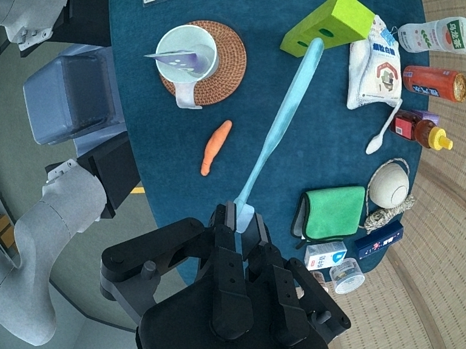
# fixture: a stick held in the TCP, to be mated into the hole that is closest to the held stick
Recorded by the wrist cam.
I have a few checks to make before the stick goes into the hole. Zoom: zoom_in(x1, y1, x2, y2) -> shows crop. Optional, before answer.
zoom_in(270, 0, 370, 100)
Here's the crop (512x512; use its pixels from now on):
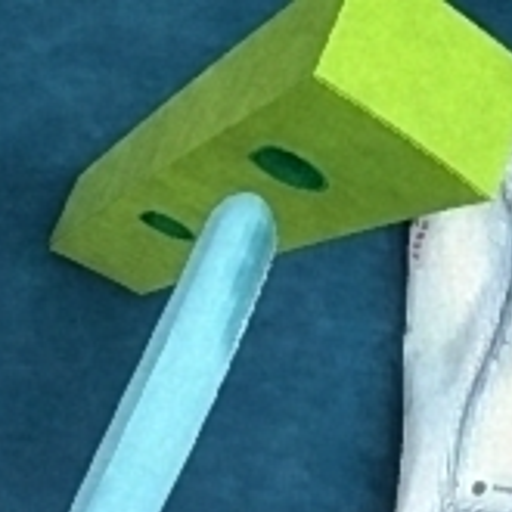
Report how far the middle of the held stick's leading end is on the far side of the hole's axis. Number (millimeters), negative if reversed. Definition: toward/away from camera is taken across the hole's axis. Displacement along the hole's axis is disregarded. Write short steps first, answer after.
Leading end at (251, 205), hole at (286, 167)
Gap along the axis ≈ 13.9 mm
Pushed straight in, it lands at (277, 147)
Its miss has a component of 13.8 px closer to the camera
Scale that way ≈ 1.89 px/mm
Offset = 13.8 / 1.89 = 7.3 mm
Answer: -7.3
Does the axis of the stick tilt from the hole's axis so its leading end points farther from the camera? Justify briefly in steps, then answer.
If it were straight, the stick would be seen about 70° from end-on
It's seen about 48° from end-on
Its tail end leans 70 - 48 = 22° closer to the camera, so its leading end points farther from the camera
Answer: Yes
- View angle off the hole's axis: 67°
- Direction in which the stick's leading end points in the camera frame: [0.45, -0.89, -0.05]
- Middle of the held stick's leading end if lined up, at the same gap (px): (262, 223)
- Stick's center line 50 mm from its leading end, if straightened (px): (150, 431)
